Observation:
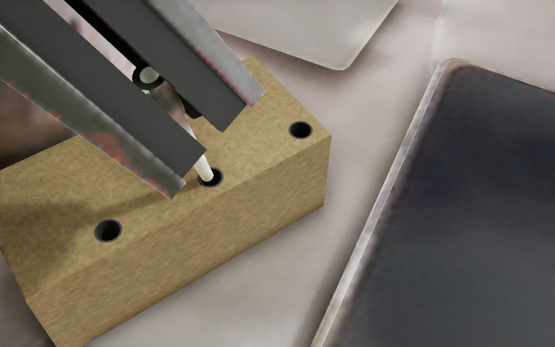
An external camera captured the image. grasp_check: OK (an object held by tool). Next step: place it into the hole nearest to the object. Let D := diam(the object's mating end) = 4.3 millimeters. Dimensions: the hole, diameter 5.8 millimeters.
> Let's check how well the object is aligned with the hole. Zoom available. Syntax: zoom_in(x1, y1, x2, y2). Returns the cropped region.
zoom_in(160, 120, 260, 220)
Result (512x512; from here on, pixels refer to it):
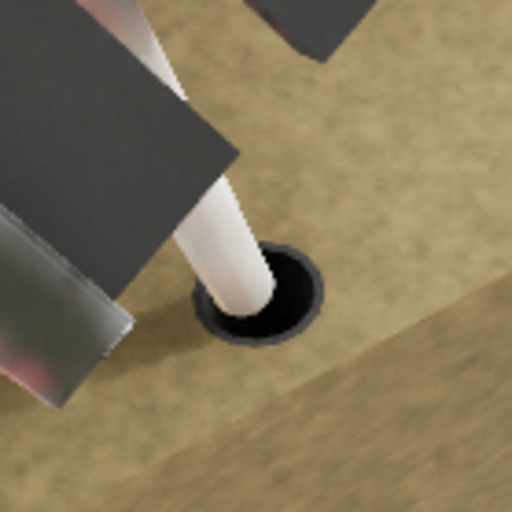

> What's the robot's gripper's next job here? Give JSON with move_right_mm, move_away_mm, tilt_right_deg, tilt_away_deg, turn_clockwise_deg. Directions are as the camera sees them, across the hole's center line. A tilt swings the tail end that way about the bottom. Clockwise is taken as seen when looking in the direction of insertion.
{"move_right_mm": 0.7, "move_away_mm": 0.5, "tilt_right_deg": 11, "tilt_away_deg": 11, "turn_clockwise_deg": 0}
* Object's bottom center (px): [244, 287]
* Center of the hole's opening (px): [258, 293]
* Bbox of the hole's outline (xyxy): [202, 250, 314, 338]
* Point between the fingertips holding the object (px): [157, 29]
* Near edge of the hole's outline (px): [264, 339]
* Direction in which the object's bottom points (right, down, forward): [0.15, 0.41, 0.90]
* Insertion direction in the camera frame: [-0.01, 0.61, 0.79]
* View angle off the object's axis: 28.6 deg
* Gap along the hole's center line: 1 mm
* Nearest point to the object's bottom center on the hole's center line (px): [256, 278]
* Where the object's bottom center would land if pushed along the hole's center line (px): [246, 302]
